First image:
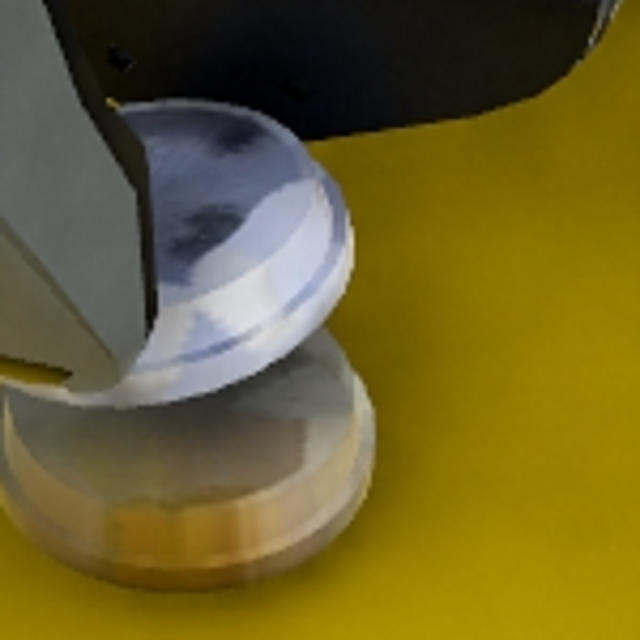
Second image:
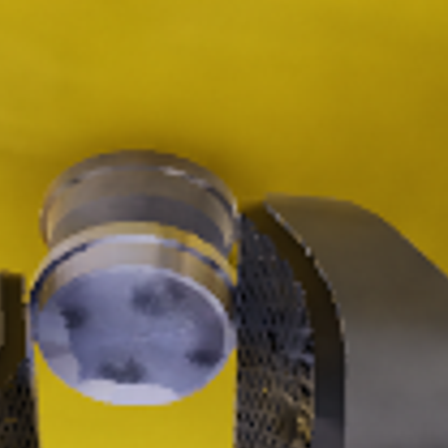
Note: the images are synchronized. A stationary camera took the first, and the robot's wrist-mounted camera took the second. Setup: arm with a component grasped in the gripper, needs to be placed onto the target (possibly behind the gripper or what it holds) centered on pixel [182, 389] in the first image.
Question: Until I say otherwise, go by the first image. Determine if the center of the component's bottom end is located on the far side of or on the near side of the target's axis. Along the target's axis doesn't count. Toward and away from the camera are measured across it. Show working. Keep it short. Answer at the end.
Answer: The first image: leading end at [158, 283], target at [182, 389]
The second image: leading end at [136, 301], target at [138, 252]
Let g be the gap along the axis, d the offset away from the first image's camera, and s the offset to the right in the first image
s ≈ -1.5 mm
In the first image it looks 6.9 mm out along the axis: 0.71 g + 0.7 d = 6.9
In the second image it looks 6.1 mm out along the axis: 0.79 g - 0.31 d + 0.53 s = 6.1
Solving: g = 9.0 mm, d = 0.7 mm
So: far side

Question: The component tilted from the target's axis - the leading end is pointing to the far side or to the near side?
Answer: near side

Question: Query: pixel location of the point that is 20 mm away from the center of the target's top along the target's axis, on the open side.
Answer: [180, 162]

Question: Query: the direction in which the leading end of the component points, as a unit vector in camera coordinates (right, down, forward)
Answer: [0.08, 0.74, 0.66]

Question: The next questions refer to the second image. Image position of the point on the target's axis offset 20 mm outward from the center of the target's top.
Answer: [134, 387]

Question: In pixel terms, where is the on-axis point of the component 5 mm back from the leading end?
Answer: [134, 330]

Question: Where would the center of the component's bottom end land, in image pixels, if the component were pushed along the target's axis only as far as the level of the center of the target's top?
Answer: [137, 244]

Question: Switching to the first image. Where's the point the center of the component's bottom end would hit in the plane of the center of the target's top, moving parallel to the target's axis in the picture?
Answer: [160, 381]

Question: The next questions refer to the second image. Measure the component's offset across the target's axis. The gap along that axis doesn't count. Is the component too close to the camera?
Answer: Yes.
